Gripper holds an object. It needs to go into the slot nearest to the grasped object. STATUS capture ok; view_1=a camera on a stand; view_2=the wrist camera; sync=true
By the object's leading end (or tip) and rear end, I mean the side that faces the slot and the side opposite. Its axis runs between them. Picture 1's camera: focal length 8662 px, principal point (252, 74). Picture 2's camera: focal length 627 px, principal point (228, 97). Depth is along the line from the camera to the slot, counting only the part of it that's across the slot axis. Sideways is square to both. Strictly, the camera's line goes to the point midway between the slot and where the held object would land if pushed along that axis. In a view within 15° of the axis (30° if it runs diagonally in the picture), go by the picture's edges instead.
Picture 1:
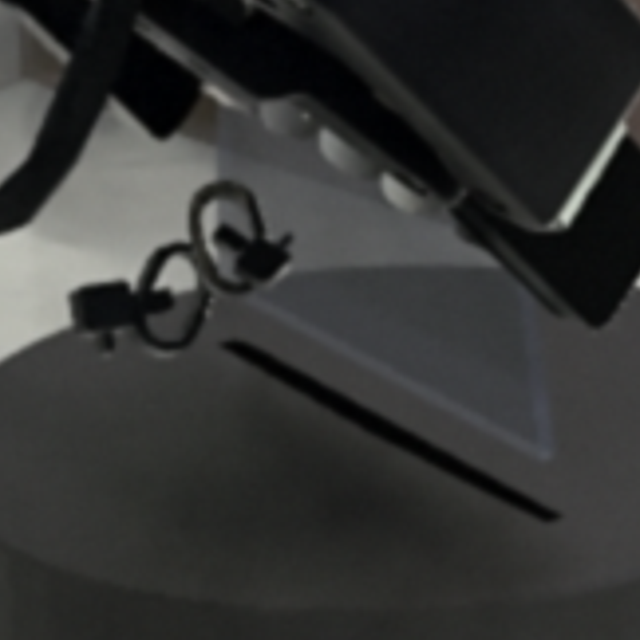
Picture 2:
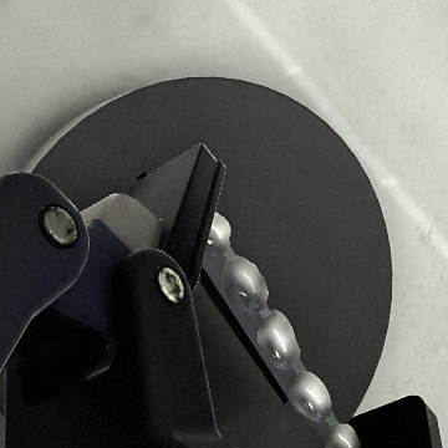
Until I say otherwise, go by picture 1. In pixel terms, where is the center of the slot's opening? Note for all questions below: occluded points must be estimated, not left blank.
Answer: (384, 429)
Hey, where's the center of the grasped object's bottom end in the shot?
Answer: (381, 371)
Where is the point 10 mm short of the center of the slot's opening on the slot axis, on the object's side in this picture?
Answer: (380, 357)
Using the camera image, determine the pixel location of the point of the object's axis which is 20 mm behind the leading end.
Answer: (366, 230)
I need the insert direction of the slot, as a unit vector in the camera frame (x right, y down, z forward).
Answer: [0.04, 0.94, 0.34]
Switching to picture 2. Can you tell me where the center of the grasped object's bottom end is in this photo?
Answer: (226, 296)
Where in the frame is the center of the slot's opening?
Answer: (215, 292)
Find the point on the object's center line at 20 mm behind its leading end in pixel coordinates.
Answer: (256, 319)
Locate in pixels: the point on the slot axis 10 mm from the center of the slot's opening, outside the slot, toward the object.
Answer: (230, 300)
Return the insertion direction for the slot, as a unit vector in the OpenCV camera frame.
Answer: [-0.39, 0.08, 0.92]
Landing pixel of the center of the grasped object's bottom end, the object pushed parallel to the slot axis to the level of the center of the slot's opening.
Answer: (215, 290)
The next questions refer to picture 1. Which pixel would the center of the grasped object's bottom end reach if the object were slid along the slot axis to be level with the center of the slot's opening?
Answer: (383, 427)
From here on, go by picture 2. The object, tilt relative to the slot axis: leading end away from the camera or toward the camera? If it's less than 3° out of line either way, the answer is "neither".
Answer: neither
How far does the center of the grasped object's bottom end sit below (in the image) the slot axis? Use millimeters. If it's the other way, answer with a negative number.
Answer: -0.4
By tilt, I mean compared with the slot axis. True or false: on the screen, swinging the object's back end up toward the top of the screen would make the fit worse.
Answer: False
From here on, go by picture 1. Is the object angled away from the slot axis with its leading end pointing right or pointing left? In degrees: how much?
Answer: 3° right
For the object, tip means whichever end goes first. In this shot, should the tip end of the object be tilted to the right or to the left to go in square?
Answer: It should be tilted to the left.
